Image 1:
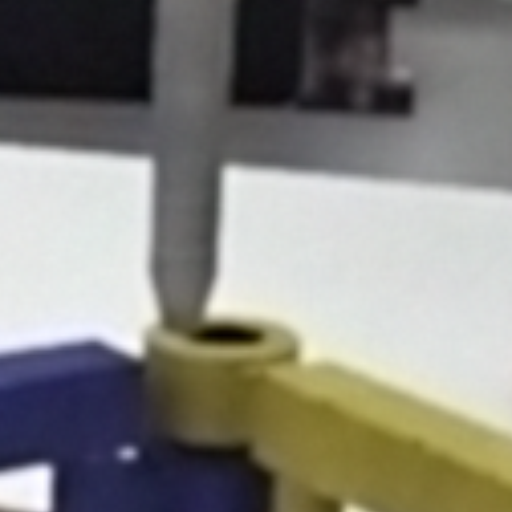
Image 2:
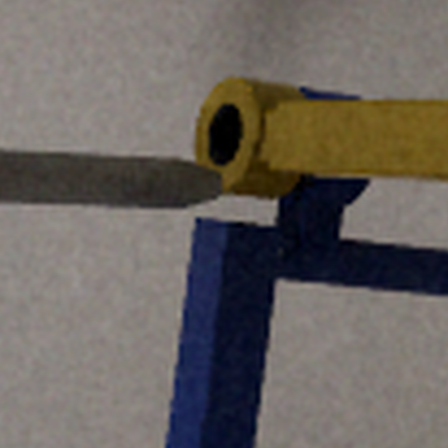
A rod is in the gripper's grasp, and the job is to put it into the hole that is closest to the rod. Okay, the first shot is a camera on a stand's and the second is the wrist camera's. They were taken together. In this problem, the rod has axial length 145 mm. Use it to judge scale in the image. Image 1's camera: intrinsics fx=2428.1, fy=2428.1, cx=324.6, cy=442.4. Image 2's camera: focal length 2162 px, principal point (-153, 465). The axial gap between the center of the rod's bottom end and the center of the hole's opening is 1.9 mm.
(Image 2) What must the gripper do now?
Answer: Swing the rod's tail end 3° toward the top of the picture and 5° away from the viewer, pivoting on its leading end. Shift the rod 6.1 mm toward the top of the picture and 2.6 mm away from the viewer. Then push it straight in.
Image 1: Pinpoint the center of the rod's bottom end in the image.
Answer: (180, 328)
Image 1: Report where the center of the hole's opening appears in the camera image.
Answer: (222, 334)
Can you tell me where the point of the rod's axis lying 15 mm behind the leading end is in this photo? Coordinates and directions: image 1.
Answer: (188, 159)
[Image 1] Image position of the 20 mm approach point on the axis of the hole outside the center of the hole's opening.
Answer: (233, 107)
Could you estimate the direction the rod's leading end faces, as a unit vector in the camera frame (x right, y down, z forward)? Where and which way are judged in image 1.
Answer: [-0.07, 0.90, 0.42]
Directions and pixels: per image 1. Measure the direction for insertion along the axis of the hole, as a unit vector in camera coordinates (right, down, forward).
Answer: [-0.06, 0.95, 0.32]
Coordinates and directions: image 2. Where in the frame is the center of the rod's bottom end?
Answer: (214, 185)
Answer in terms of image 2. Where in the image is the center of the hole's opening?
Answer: (224, 134)
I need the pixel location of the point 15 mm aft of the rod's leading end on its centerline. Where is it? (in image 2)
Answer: (110, 181)
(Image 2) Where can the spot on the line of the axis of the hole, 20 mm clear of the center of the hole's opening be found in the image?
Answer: (78, 115)
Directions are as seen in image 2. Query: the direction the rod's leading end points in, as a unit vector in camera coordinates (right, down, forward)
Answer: [0.88, -0.03, 0.47]
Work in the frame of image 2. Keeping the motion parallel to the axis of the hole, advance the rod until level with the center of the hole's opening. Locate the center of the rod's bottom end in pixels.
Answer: (228, 187)
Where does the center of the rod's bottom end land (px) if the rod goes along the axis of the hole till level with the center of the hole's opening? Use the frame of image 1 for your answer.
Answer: (179, 350)
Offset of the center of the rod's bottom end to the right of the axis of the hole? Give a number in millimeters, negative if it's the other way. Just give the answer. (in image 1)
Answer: -3.6
